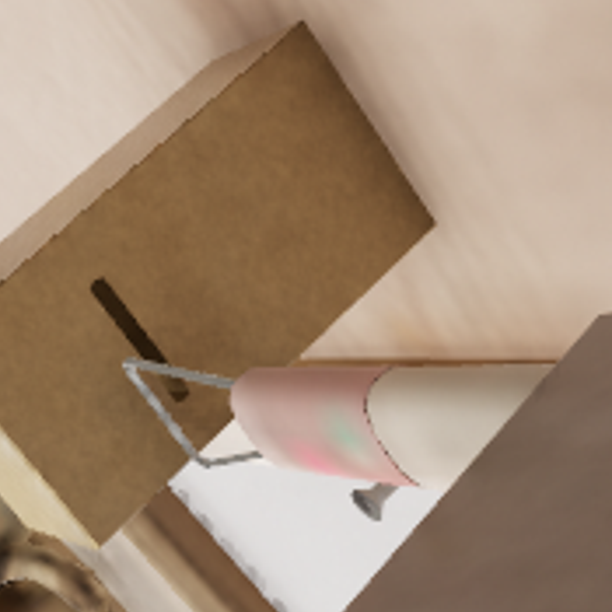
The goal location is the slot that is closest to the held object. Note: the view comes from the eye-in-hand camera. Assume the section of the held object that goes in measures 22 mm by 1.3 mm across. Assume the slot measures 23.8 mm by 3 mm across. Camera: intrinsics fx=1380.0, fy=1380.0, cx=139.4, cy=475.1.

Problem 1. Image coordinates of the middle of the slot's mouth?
(140, 341)

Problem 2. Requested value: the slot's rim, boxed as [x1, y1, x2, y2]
[87, 274, 191, 405]

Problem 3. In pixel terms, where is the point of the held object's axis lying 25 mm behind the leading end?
(236, 417)

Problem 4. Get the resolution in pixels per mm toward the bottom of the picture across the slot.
6.5

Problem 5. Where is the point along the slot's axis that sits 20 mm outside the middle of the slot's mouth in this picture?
(197, 339)

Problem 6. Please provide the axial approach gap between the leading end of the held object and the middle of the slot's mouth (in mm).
1.9

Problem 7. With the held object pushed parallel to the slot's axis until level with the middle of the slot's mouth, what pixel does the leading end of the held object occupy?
(155, 413)

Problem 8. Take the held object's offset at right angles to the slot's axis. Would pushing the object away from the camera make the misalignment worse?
Yes

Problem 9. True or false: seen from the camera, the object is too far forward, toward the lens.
False

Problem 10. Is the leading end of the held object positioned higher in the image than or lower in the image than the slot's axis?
Lower

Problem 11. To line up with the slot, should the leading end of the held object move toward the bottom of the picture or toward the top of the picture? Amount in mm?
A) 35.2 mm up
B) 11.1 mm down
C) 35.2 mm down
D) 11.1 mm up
D

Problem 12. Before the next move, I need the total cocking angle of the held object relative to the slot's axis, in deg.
0.7
